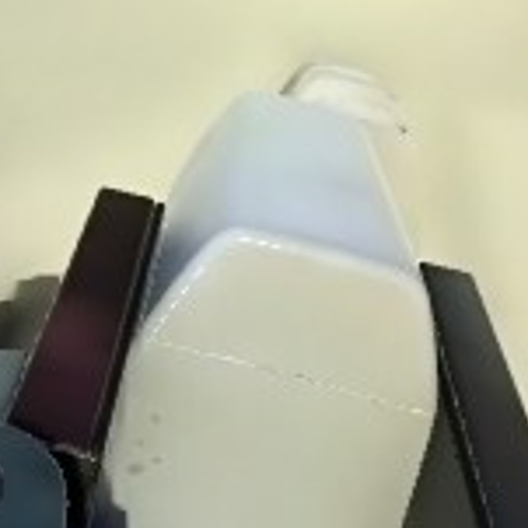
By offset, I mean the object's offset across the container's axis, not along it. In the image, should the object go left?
No

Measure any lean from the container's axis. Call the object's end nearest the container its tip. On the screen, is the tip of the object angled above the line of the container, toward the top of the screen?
Yes

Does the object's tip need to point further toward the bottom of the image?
Yes

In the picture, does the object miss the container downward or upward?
It misses upward in the picture.

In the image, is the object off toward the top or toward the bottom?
Top
